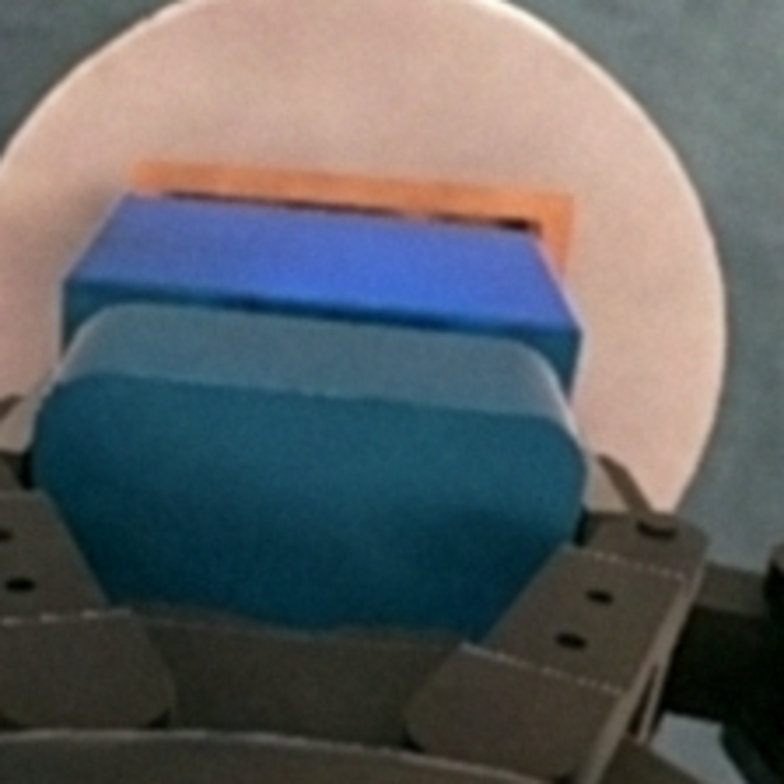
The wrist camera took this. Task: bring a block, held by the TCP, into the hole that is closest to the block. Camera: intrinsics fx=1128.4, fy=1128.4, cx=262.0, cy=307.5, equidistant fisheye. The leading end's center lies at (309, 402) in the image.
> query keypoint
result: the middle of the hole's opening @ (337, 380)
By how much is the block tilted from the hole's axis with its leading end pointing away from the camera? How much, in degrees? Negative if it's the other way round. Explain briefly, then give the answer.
If it were straight, the block would be seen about 26° from end-on
It's seen about 26° from end-on
Its rear end leans 26 - 26 = 0°
=> 0
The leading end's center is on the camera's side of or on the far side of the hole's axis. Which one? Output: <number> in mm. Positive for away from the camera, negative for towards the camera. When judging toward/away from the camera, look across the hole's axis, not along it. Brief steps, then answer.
Leading end at (309, 402), hole at (337, 380)
Gap along the axis ≈ 18.4 mm
Pushed straight in, it lands at (314, 355)
Its miss has a component of 23.5 px towards the camera
Scale that way ≈ 5.28 px/mm
Offset = 23.5 / 5.28 = 4.5 mm
=> -4.5
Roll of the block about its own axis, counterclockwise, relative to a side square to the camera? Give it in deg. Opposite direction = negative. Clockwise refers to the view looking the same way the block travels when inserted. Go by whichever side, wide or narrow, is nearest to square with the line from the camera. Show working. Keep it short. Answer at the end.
Across its leading end, its midline runs from (113, 382) to (505, 421)
Square to the camera, that would run from (113, 386) to (505, 416)
So it's rolled about 1° clockwise
=> -1
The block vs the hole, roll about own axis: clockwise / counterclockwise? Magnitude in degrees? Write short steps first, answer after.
Across its leading end, its midline runs from (113, 382) to (505, 421)
Matched to the hole, that would run from (113, 386) to (505, 416)
So it's rolled about 1° clockwise
=> 1° clockwise
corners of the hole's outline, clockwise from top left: (159, 190), (543, 220), (492, 546), (154, 518)
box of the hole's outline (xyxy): [154, 190, 543, 546]
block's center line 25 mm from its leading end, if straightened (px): (301, 483)
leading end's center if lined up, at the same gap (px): (335, 429)
